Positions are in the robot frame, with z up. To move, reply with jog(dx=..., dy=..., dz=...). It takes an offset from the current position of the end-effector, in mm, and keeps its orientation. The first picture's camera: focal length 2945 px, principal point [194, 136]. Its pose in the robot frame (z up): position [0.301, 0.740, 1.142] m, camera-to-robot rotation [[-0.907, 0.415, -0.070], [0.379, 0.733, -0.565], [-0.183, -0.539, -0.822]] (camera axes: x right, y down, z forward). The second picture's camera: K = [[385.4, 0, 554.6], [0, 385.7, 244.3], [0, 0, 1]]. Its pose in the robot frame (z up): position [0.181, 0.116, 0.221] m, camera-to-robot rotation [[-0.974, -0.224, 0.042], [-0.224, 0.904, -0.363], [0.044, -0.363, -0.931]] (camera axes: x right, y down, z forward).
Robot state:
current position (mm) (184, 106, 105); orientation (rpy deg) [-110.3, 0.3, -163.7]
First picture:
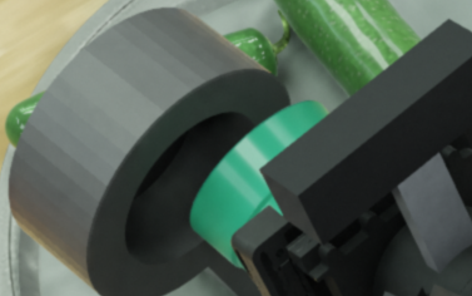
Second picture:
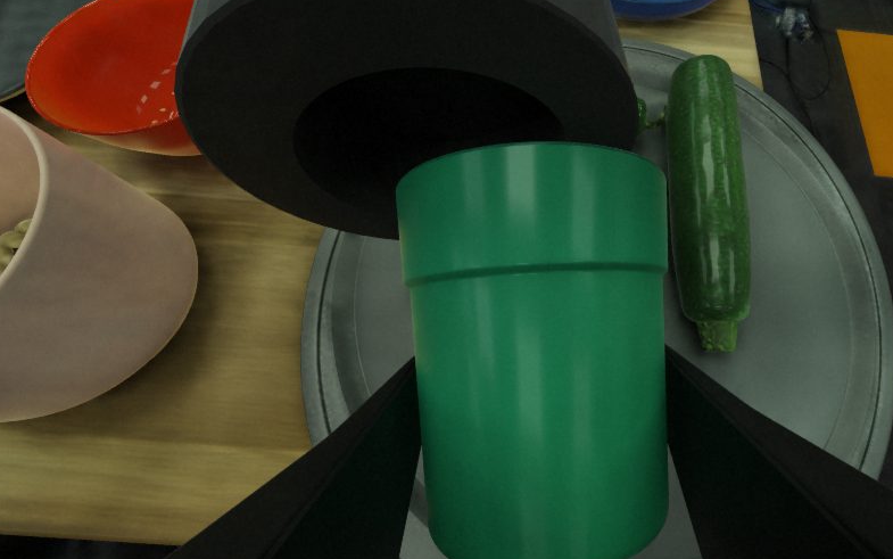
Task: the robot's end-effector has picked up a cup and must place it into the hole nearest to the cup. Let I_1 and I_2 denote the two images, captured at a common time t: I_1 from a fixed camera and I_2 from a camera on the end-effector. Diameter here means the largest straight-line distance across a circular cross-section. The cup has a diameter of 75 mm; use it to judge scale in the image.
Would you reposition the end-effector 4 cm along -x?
jog(dx=-40, dy=0, dz=0)

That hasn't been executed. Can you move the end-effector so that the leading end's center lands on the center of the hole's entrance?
jog(dx=28, dy=-3, dz=0)

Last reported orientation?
[-110.3, 0.3, -163.7]
